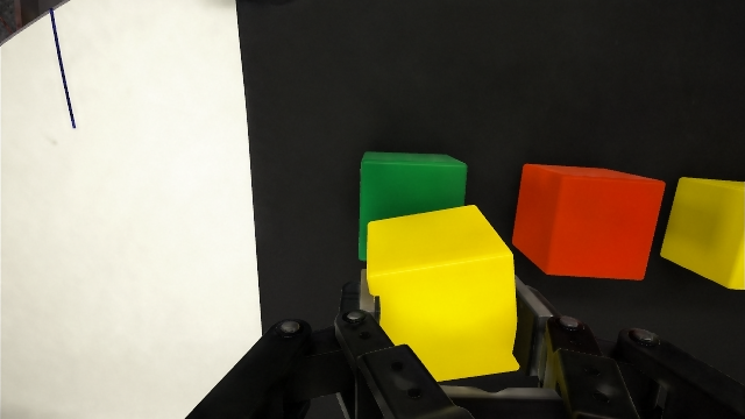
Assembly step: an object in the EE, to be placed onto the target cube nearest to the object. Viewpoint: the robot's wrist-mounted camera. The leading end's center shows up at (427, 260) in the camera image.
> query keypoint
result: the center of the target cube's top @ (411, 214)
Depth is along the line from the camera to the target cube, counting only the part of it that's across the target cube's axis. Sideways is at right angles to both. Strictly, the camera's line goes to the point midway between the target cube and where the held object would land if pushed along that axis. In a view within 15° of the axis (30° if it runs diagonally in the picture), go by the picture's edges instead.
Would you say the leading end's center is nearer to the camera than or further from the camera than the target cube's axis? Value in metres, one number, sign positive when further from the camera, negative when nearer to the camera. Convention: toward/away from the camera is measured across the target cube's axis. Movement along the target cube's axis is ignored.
+0.0224
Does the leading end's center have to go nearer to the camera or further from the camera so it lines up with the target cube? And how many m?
0.0224 m nearer
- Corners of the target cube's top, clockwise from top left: (360, 159), (468, 163), (459, 265), (358, 261)
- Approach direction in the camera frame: [0.00, -0.23, 0.97]
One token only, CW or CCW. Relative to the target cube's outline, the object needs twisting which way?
CW
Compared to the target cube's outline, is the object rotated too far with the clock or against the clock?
against
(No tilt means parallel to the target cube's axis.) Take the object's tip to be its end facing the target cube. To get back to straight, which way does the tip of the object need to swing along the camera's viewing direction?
Away from the camera
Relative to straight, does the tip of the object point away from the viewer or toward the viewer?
toward
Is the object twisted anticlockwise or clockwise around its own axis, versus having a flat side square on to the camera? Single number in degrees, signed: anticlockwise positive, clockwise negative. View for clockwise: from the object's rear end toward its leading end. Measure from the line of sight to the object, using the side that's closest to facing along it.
-8
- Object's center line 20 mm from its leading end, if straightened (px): (434, 277)
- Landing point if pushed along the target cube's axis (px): (426, 256)
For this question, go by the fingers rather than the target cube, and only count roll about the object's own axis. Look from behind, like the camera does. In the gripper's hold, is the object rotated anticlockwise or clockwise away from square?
It's rotated anticlockwise by 12 degrees.
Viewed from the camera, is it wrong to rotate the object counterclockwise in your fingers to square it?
Yes
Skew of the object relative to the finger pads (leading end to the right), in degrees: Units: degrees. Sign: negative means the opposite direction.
0
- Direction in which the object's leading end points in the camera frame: [-0.01, -0.34, 0.94]
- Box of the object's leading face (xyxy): [367, 202, 484, 312]
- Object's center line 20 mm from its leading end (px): (434, 282)
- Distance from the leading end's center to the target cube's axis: 0.0224 m
